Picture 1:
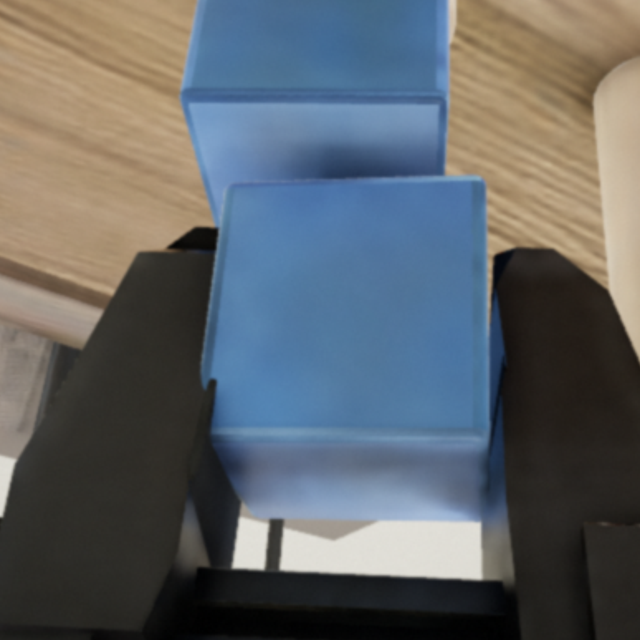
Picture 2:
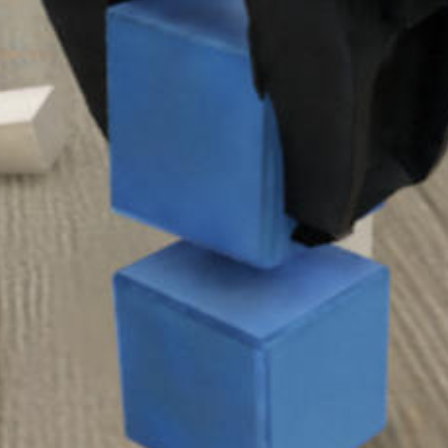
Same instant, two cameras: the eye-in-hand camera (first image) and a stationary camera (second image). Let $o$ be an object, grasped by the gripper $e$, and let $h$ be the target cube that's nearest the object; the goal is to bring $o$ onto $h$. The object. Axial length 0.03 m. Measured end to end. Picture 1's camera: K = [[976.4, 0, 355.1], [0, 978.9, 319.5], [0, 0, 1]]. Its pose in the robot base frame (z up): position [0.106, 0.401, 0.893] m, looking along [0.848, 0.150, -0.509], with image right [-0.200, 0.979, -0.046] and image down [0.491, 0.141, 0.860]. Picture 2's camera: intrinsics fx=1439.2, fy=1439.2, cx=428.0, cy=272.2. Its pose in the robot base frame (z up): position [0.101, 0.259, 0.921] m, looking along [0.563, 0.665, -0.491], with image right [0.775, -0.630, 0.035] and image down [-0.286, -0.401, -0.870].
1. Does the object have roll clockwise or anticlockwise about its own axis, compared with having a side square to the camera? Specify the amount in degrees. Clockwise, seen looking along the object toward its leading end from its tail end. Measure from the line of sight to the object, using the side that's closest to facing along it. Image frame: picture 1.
anticlockwise, 8 deg

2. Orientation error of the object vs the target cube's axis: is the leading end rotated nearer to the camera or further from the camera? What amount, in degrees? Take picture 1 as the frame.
nearer, 4 deg

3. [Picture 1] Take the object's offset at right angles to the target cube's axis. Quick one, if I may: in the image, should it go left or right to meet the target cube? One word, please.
left

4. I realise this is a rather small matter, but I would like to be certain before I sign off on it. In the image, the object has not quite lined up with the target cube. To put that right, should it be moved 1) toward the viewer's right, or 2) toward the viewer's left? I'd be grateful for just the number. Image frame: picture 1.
2

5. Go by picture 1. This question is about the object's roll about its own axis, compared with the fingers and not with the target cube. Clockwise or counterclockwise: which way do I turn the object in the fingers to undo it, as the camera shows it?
clockwise

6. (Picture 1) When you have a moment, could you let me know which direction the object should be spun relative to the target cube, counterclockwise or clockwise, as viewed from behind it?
Clockwise

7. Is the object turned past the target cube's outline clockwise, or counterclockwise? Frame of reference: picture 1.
counterclockwise

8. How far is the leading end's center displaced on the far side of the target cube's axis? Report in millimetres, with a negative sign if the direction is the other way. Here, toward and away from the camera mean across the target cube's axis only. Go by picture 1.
5.2
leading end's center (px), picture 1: (366,244)
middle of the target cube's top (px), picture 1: (321,179)
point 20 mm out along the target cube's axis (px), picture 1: (309,323)
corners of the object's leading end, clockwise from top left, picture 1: (221,178), (486,170), (487,299), (273,302)
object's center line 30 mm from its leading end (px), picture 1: (354,483)
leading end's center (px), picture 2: (250,210)
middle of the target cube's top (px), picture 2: (252,269)
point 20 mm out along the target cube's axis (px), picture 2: (248,140)
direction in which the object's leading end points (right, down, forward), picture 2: [-0.08, 0.89, 0.45]
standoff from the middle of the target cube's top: 5.4 mm
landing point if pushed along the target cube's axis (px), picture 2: (251,242)
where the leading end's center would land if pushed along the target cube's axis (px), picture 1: (368,208)
